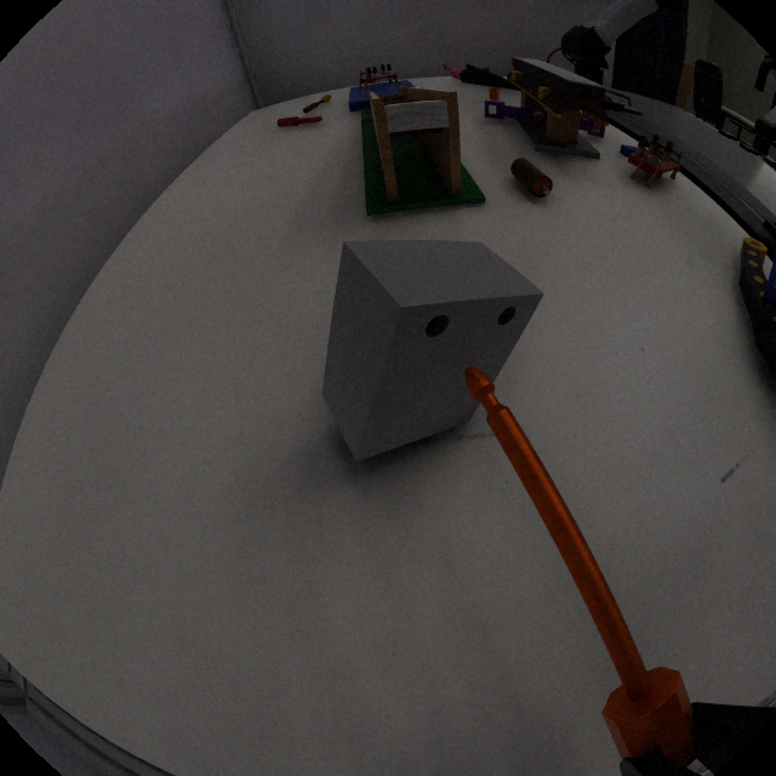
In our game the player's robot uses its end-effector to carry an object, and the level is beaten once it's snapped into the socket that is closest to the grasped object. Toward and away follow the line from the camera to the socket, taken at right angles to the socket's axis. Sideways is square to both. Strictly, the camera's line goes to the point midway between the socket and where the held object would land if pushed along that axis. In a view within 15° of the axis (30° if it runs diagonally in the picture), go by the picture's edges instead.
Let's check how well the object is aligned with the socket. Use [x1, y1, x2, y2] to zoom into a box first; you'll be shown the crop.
[320, 240, 620, 540]
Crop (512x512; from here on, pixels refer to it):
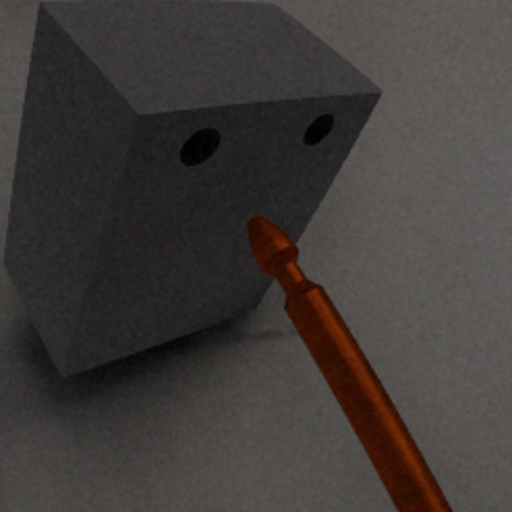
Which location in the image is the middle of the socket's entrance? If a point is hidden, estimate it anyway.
[200, 147]
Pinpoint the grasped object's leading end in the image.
[253, 219]
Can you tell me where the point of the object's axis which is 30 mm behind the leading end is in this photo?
[388, 443]
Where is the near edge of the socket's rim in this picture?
[190, 136]
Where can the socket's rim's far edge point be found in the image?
[209, 157]
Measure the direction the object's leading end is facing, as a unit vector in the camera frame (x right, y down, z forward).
[-0.39, -0.79, 0.48]
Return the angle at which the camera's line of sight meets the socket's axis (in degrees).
55°
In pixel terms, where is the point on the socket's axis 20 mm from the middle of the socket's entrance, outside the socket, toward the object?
[287, 249]
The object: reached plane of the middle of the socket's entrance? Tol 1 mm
No
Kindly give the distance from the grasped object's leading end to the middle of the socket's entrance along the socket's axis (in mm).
16.2 mm
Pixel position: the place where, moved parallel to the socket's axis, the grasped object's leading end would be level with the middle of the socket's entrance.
[181, 135]
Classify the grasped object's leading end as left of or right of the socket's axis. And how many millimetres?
Left, 0.8 mm
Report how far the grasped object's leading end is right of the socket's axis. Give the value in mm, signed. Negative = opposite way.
-0.8
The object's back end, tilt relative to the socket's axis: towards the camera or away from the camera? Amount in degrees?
Away, 1°
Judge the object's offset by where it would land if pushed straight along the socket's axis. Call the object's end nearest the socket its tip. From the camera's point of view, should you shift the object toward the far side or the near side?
The far side
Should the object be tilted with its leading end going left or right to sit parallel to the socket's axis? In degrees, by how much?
Left, 6°
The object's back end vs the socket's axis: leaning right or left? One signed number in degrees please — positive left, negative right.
6
